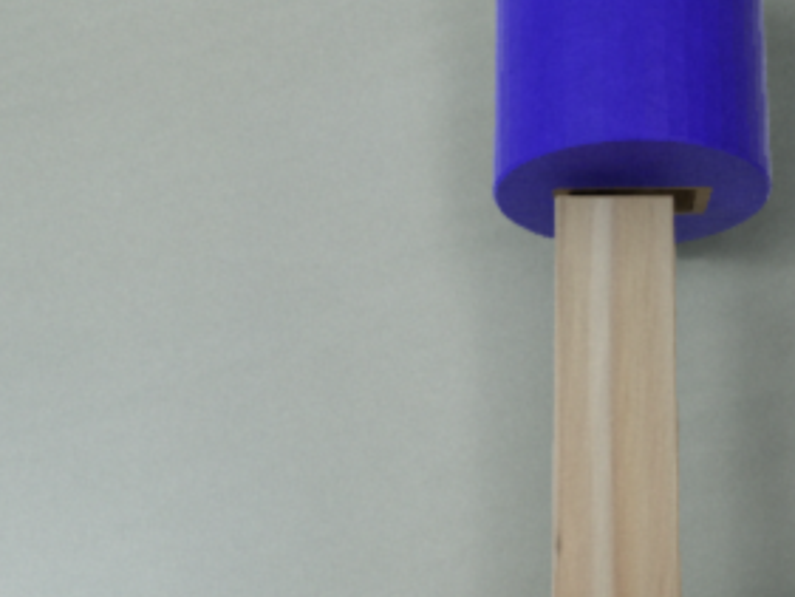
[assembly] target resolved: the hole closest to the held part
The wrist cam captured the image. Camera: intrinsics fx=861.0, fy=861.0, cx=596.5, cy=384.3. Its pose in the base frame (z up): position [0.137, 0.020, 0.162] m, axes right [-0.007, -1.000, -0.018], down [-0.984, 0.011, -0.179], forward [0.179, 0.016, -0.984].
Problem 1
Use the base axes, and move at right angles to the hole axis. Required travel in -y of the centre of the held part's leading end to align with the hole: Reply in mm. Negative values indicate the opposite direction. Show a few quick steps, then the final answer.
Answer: Move right ≈ 2.6 mm, along [0.00, -1.00, 0.02]
Move away from the camera ≈ 6.4 mm, along [0.00, -0.02, -1.00]
y: 2.6 × -1.0 + 6.4 × -0.02 = -2.7 mm
Answer: 2.7
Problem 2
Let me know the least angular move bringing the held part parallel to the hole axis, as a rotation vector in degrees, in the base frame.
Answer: [0, -1, 0]
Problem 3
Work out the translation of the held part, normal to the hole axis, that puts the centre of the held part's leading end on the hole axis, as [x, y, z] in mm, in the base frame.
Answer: [0.0, -2.7, -6.3]
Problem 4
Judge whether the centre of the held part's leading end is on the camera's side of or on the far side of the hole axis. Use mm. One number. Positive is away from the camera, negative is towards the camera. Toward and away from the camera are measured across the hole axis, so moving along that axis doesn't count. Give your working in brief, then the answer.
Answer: Leading end at (614, 202), hole at (631, 201)
Gap along the axis ≈ 2.7 mm
Pushed straight in, it lands at (614, 185)
Its miss has a component of 16.8 px towards the camera
Scale that way ≈ 2.63 px/mm
Offset = 16.8 / 2.63 = 6.4 mm
Answer: -6.4
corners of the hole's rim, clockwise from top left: (566, 190), (697, 189), (692, 211), (569, 213)
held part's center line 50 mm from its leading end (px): (615, 549)
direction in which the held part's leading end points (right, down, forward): [0.00, -0.98, 0.19]
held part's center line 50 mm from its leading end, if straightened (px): (618, 549)
